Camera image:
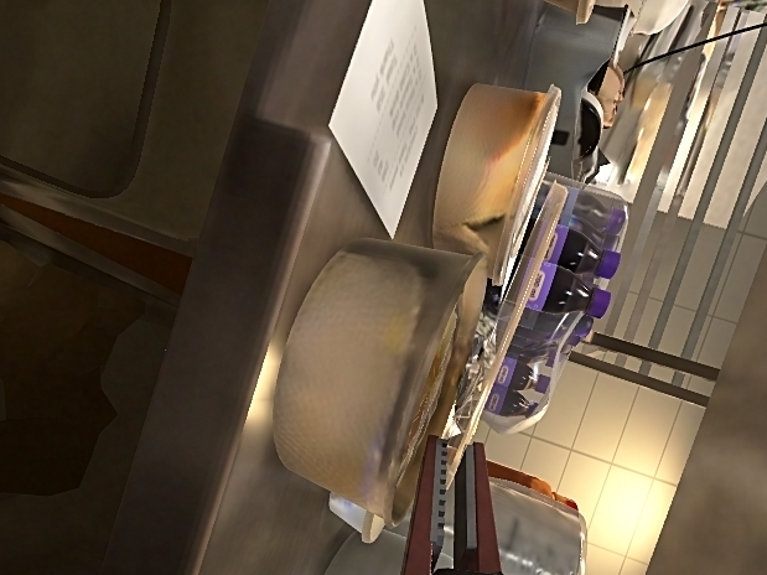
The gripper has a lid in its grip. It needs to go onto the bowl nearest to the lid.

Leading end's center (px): [491, 344]
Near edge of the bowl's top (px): [418, 400]
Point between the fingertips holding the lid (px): [450, 458]
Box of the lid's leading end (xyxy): [432, 179, 555, 488]
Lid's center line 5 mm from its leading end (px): [501, 348]
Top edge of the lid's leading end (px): [550, 197]
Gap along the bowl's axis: 15 mm
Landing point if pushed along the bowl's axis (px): [461, 335]
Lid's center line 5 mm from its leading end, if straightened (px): [501, 347]

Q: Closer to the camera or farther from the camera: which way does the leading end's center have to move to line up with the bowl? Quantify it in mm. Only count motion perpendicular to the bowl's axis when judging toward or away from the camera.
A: Unclear from this view: somewhere between 0 mm and 21 mm farther. A closer look or another angle would help.

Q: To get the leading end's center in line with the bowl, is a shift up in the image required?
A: No

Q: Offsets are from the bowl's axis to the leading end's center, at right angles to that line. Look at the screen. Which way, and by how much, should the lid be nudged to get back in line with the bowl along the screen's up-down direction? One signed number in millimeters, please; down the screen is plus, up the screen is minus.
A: +31 mm

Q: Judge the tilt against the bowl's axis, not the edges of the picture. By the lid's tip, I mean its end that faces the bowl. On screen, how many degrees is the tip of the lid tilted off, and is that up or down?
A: 3°, up

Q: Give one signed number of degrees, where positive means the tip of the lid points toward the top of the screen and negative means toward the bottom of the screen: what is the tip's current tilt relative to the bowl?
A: 3

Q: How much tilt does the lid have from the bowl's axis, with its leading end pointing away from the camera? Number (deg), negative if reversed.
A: -1
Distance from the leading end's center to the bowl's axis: 32 mm
